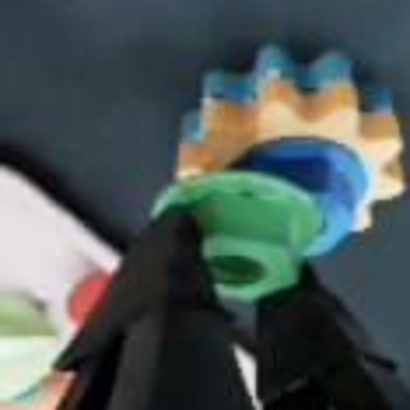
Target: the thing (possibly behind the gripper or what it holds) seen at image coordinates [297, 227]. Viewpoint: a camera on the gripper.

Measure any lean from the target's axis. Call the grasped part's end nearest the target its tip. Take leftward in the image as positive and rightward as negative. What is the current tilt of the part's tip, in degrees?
-3°
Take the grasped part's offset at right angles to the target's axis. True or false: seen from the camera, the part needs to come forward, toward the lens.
False
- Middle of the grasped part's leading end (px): (237, 217)
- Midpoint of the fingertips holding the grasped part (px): (233, 237)
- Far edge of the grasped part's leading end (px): (240, 258)
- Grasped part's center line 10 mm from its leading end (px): (233, 260)
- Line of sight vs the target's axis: 55°
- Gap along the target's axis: 0.6 cm
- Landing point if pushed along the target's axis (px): (237, 195)
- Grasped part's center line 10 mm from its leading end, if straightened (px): (236, 258)
